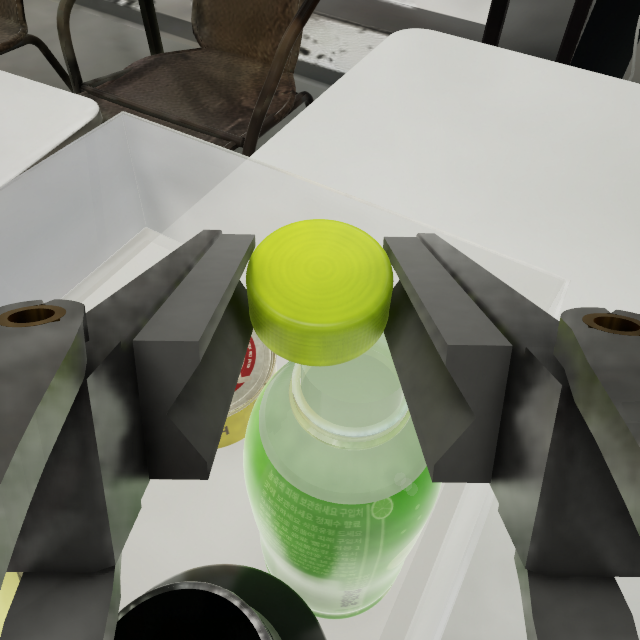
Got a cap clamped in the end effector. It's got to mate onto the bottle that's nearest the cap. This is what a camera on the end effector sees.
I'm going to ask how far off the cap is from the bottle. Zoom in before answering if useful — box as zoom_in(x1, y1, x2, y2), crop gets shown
zoom_in(200, 190, 510, 500)
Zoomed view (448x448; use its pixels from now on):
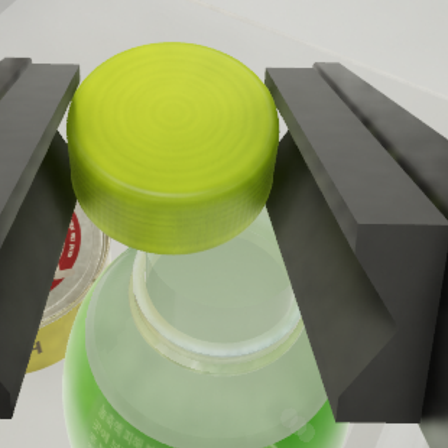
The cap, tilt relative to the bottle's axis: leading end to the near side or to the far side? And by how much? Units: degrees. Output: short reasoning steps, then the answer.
Leading end at (172, 168)
10 mm back along its center line: (173, 126)
If it were straight, that would be at (173, 123)
The difference has a component of 2.9 px to the near side
At about 5.19 px/mm, that's 2.9 / 5.19 = 0.6 mm
Its tail end leans asin(0.6 / 10) = 3° that way, so its leading end points to the far side
Final answer: 3° to the far side
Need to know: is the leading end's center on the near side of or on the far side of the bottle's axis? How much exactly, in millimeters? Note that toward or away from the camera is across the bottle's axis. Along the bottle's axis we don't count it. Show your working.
Leading end at (172, 168), bottle at (225, 237)
Gap along the axis ≈ 10.9 mm
Pushed straight on, it lands at (171, 210)
Its miss has a component of 22.2 px to the far side
Scale that way ≈ 5.04 px/mm
Offset = 22.2 / 5.04 = 4.4 mm
Final answer: 4.4 mm to the far side
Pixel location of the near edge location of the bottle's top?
(222, 308)
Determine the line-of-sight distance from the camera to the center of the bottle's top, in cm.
12.1 cm
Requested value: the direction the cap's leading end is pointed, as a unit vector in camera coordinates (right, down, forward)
[-0.01, 0.57, 0.82]
